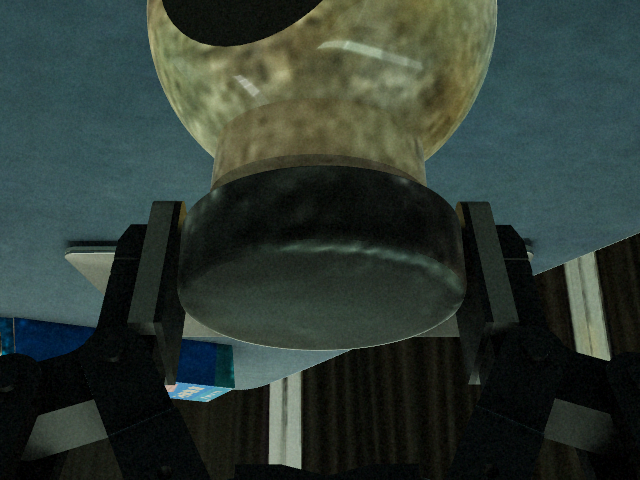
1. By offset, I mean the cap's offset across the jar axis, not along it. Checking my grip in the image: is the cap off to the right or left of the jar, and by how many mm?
Right, 0.7 mm

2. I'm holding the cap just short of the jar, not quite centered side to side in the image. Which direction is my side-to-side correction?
Leftward.

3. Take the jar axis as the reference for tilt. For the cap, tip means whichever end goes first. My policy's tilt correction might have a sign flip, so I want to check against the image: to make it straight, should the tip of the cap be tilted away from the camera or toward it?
The tip should be tilted toward the camera.

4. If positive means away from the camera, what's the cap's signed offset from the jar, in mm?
-7.1 mm

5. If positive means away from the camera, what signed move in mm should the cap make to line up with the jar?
+7.1 mm
